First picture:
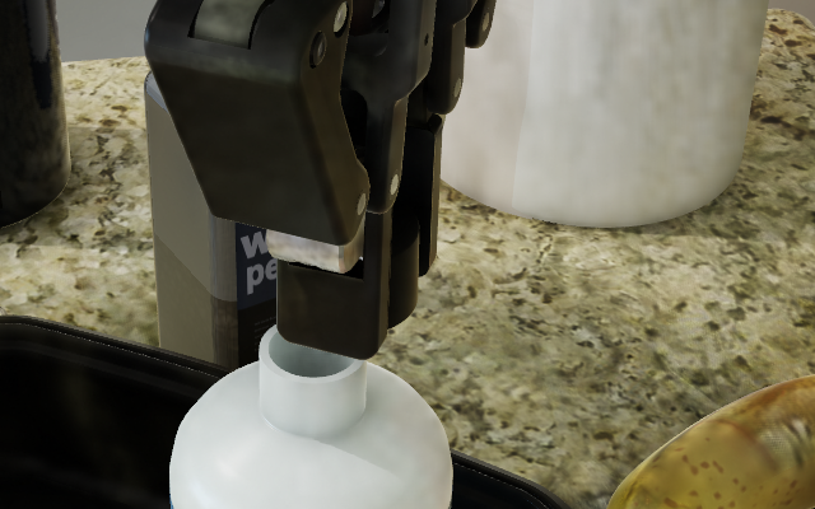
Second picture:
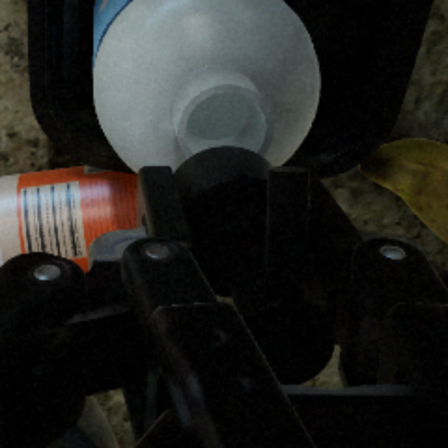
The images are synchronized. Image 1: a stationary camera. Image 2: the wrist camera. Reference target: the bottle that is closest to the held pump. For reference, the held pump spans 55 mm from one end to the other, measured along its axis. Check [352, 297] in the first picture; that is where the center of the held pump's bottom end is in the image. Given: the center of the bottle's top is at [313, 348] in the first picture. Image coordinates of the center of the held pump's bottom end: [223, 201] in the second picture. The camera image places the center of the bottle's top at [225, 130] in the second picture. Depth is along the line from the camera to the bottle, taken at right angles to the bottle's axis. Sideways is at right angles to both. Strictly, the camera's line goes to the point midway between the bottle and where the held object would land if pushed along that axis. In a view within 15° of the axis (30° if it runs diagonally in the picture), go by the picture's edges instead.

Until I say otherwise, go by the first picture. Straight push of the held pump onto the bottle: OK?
No. Move the held pump 8.5 mm to the left and 6.5 mm away from the viewer. Then guide it straight on.
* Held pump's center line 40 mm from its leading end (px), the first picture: [354, 136]
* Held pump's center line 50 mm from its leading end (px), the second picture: [278, 329]
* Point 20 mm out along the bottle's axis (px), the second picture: [241, 161]
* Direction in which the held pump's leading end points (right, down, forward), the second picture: [-0.02, -0.30, 0.95]
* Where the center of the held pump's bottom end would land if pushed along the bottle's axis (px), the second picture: [211, 168]
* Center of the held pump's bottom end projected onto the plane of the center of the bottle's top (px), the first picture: [351, 367]
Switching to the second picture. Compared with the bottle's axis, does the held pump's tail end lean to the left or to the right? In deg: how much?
Right, 1 degree
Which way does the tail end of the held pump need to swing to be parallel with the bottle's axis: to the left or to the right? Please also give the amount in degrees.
Left, 1 degree
